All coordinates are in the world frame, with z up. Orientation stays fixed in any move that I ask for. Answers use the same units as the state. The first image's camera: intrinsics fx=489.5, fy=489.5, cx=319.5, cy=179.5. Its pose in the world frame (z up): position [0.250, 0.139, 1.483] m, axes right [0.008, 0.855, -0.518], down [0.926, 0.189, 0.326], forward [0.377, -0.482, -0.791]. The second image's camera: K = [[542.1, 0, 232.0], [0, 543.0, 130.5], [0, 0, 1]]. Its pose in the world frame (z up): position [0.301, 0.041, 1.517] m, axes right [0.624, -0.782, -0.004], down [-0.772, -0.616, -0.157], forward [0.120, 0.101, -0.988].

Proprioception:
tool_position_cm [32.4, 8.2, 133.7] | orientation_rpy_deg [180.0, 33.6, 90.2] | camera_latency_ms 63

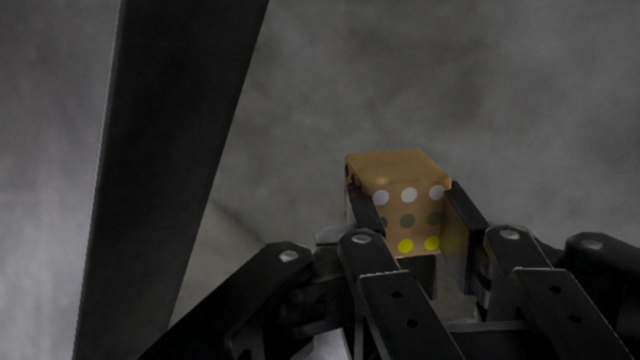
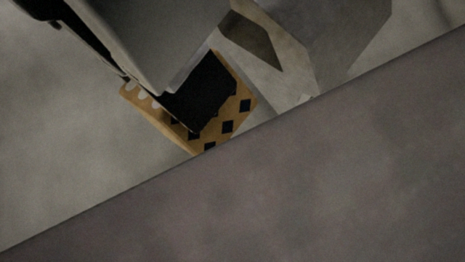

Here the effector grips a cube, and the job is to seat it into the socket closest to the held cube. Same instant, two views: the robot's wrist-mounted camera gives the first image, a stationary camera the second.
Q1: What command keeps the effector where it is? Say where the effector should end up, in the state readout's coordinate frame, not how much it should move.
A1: [32.4, 8.2, 133.7]
